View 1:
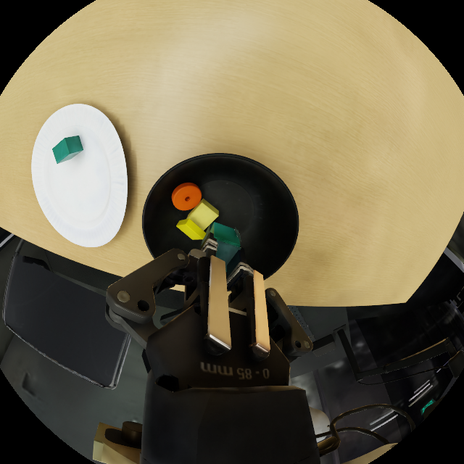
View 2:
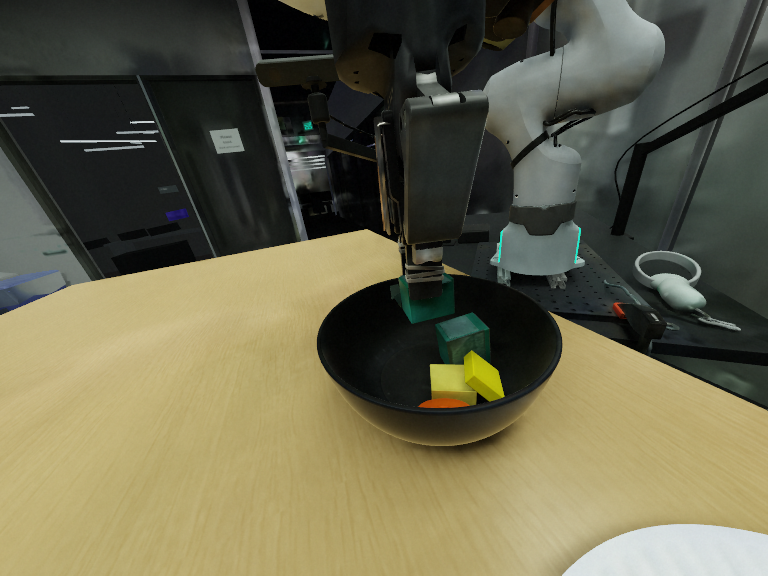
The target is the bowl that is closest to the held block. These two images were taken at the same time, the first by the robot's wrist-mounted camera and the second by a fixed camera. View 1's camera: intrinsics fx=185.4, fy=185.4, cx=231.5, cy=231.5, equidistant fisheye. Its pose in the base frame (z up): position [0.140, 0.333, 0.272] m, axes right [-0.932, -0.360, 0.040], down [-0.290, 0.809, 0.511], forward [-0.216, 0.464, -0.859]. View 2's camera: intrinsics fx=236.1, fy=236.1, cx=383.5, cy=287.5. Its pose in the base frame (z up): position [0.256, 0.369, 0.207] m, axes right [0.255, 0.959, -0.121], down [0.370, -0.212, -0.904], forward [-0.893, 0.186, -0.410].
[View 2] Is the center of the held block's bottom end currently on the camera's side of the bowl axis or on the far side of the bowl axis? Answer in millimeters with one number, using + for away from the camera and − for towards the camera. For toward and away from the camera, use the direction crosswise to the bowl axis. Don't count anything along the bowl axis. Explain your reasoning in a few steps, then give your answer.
View 2: leading end at [426, 311], bowl at [427, 314]
View 1: leading end at [220, 238], bowl at [220, 237]
Let g be the gap along the axis, d the offset away from view 2's camera, and s the offset to the right in view 2
s ≈ -0.2 mm
In view 2 it looks 2.3 mm out along the axis: 0.85 g + 0.52 d = 2.3
In view 1 it looks -0.2 mm across the axis (right is positive): 0.76 d - 0.65 s = -0.2
Solving: g = 3.0 mm, d = -0.4 mm
=> -0.4
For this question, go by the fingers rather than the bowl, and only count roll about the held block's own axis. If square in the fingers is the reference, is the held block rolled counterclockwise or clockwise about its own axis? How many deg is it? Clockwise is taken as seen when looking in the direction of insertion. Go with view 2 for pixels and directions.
7° counterclockwise
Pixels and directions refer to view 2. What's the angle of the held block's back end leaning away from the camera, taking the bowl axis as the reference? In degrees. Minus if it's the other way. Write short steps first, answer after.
If it were straight, the held block would be seen about 59° from end-on
It's seen about 60° from end-on
Its back end leans 60 - 59 = 1° away from the camera, so its leading end points towards the camera
=> 1
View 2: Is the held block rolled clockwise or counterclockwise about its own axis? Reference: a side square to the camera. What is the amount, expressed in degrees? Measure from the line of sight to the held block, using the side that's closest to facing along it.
18° counterclockwise
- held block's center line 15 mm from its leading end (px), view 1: [220, 246]
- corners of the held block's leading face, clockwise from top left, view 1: [214, 220], [238, 229], [225, 254], [202, 247]
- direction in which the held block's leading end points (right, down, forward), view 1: [-0.08, -0.50, 0.86]
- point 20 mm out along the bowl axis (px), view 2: [426, 291]
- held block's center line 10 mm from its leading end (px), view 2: [425, 300]
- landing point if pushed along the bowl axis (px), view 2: [426, 314]
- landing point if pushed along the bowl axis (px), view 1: [220, 237]
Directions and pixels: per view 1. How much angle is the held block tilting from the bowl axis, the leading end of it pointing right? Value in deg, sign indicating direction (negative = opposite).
-2
